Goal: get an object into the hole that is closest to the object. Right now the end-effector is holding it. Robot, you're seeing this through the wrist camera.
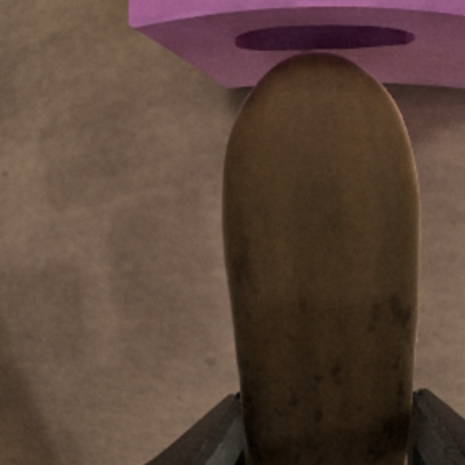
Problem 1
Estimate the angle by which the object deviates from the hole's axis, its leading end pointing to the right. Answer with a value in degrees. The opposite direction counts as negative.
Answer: 0
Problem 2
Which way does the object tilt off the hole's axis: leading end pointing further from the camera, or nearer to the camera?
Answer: further
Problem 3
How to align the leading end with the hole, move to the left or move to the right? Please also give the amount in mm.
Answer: right, 2 mm
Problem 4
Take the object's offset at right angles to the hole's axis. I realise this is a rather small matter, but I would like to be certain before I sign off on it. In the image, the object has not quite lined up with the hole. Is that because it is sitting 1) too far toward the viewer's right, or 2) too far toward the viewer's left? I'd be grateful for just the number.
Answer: 2
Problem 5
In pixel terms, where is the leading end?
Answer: (314, 53)
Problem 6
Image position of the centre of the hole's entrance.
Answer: (324, 38)
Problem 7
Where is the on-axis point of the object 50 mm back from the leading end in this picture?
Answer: (324, 307)
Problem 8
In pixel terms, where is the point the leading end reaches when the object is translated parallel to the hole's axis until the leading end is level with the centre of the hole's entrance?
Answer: (313, 41)
